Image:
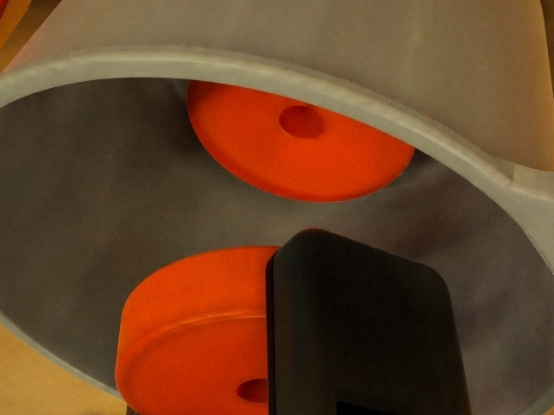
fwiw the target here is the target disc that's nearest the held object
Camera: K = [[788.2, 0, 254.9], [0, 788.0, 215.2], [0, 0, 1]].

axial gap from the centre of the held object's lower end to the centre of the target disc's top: 34.3 mm
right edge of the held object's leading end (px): (396, 331)

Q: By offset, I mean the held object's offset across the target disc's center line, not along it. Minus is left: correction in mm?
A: -2.5 mm
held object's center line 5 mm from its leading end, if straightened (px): (253, 354)
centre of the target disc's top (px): (298, 128)
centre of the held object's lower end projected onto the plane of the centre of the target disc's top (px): (310, 141)

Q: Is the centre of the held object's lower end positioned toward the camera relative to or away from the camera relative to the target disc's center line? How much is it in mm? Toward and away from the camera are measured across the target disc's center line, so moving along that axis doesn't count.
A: away, 2.2 mm

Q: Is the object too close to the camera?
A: No.
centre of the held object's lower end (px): (261, 321)

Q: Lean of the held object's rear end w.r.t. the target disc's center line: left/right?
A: right

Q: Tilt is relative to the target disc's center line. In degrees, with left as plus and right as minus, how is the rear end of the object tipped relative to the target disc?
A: -14°
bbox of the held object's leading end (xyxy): [122, 240, 401, 383]
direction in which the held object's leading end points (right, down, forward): [0.00, -0.79, 0.62]

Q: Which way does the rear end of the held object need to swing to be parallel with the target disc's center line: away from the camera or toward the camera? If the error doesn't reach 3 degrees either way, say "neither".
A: neither
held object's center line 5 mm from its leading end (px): (262, 354)
